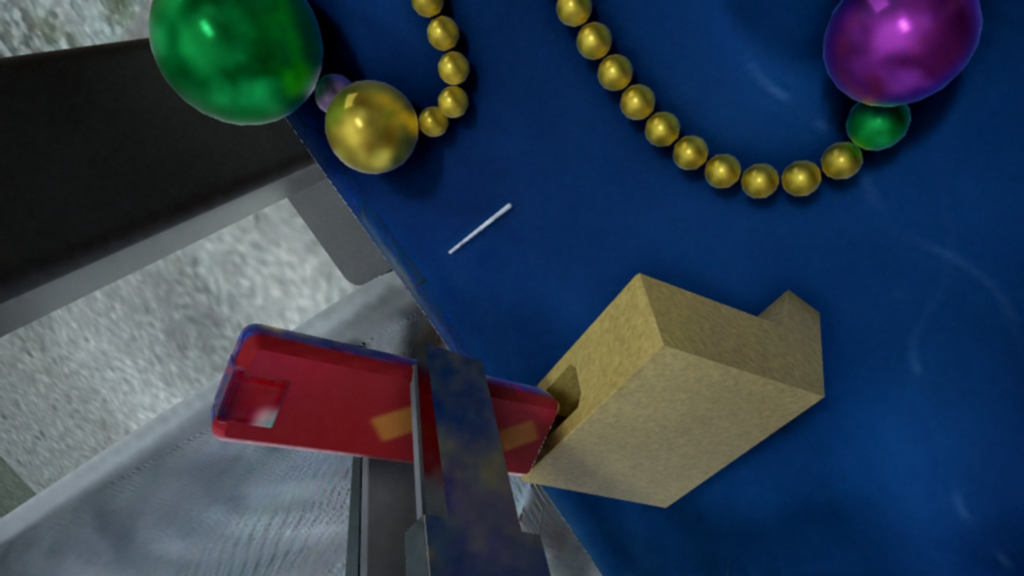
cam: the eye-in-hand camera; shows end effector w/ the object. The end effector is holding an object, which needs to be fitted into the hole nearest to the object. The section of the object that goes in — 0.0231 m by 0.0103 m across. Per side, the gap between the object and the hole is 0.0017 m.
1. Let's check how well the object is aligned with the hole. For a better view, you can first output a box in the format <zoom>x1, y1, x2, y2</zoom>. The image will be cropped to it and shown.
<zoom>240, 166, 650, 576</zoom>
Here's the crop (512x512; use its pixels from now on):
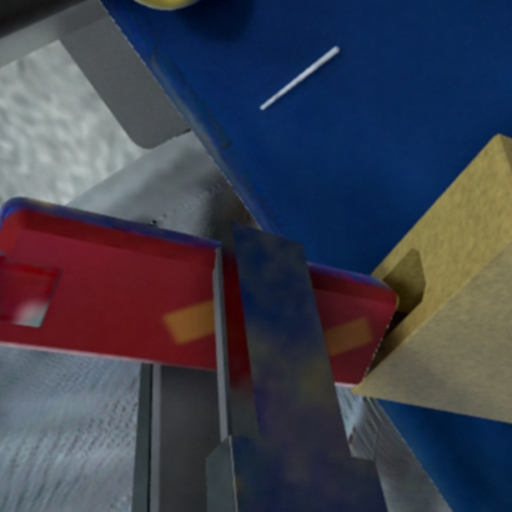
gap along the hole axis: 2.3 mm
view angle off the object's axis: 50.6 deg
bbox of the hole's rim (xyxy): [357, 241, 428, 359]

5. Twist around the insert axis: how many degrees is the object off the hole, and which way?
30.2°, counterclockwise

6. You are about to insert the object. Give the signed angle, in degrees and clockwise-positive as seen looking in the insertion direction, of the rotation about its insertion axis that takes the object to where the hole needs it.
+30.2°
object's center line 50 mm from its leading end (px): (159, 296)
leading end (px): (373, 333)
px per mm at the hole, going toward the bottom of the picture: 4.7

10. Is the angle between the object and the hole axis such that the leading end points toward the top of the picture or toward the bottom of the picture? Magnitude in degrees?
up, 1.8 deg
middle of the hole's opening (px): (390, 301)

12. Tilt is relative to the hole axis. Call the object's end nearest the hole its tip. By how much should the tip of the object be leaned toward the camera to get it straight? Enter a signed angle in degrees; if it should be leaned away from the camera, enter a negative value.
10.8°

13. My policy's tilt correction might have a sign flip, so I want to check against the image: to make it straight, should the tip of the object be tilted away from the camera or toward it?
The tip should be tilted toward the camera.

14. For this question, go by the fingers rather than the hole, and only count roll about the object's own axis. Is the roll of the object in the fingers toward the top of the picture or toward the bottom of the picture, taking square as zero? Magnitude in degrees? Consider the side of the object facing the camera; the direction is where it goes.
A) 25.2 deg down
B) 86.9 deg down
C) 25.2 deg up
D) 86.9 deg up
C
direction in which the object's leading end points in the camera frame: [0.79, 0.27, 0.55]
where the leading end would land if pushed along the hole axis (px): (382, 335)
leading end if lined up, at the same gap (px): (381, 299)
